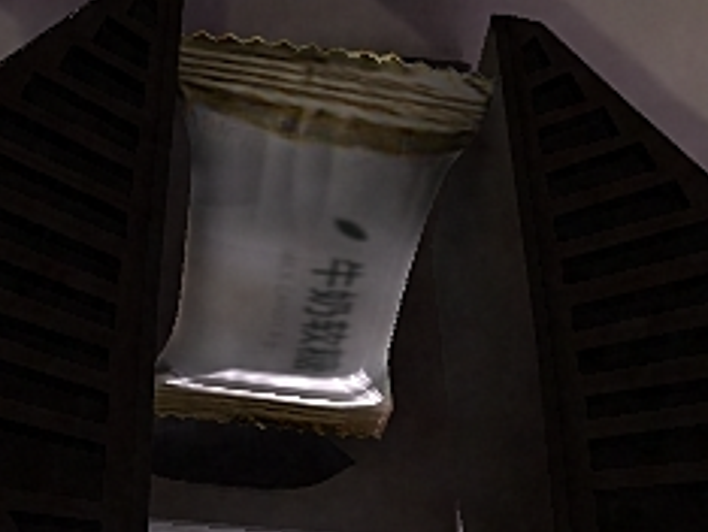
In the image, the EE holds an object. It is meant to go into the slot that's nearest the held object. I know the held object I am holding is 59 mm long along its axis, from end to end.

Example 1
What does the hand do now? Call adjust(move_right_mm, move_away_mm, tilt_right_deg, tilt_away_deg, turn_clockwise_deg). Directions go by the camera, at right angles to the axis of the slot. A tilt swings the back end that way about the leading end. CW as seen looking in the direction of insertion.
adjust(-2.9, -1.9, -4, -1, 0)
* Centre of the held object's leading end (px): [261, 425]
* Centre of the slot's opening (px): [232, 450]
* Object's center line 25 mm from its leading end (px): [289, 285]
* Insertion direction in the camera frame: [-0.07, 0.56, 0.82]
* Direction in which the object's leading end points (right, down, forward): [-0.14, 0.57, 0.81]
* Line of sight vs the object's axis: 33°
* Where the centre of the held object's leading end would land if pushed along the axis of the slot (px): [260, 436]
